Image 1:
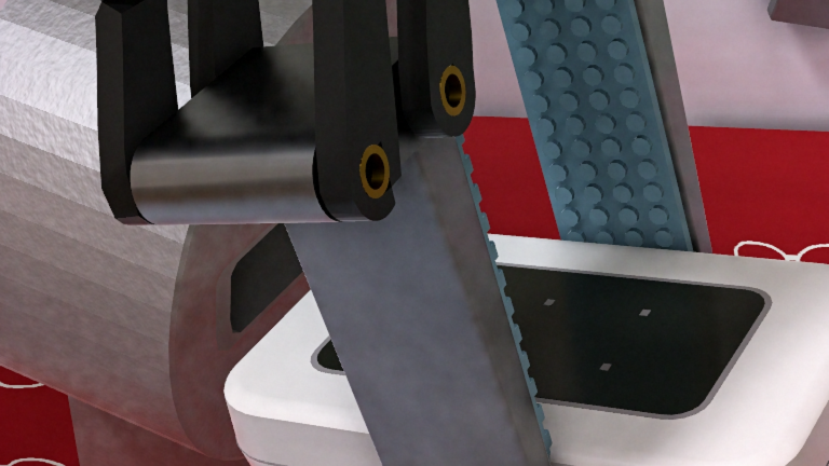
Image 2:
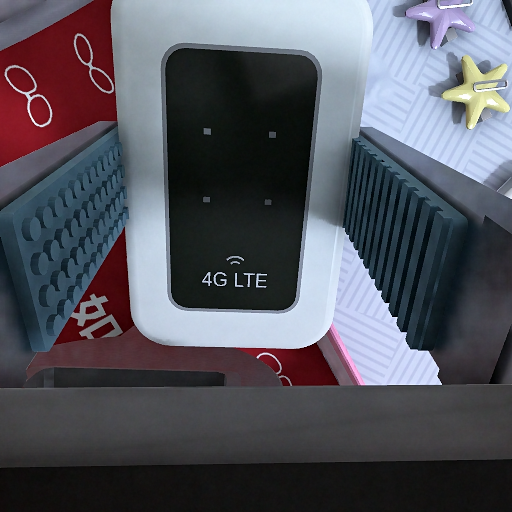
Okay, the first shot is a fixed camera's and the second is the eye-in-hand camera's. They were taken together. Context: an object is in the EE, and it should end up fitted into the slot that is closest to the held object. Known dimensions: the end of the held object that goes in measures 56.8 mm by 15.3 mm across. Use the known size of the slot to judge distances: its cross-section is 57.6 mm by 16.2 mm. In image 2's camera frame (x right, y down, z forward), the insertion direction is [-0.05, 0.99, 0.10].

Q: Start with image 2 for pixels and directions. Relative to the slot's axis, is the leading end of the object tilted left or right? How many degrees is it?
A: Right, 2°
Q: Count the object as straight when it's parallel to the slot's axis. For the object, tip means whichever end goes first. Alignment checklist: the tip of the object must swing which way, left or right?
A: left
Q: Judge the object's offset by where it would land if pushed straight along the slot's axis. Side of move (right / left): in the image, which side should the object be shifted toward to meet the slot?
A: Left
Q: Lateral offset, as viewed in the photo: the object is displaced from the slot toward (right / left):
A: Right
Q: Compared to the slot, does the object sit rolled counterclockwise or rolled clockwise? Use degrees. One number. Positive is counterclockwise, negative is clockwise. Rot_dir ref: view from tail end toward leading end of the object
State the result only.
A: 0
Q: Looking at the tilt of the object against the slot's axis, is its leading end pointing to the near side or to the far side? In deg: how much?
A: Far side, 16°
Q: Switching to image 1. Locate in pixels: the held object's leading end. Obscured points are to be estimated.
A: (298, 338)
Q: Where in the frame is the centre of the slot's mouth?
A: (318, 221)
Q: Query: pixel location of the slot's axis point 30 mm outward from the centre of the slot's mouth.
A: (467, 277)
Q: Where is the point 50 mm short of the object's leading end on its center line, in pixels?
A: (572, 373)
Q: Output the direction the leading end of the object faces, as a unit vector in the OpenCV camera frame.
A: [-0.86, -0.08, 0.50]
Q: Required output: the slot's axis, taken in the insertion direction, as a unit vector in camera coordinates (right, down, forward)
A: [-0.88, -0.32, 0.36]
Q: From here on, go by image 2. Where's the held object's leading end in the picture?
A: (232, 337)
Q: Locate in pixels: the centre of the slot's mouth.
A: (130, 379)
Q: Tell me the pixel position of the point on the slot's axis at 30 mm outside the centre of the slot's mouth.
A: (132, 280)
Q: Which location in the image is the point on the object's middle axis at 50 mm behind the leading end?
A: (238, 170)
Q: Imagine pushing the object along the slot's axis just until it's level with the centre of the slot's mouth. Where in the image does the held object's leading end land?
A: (230, 382)
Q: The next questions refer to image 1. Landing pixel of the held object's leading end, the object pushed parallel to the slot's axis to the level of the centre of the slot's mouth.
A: (226, 309)
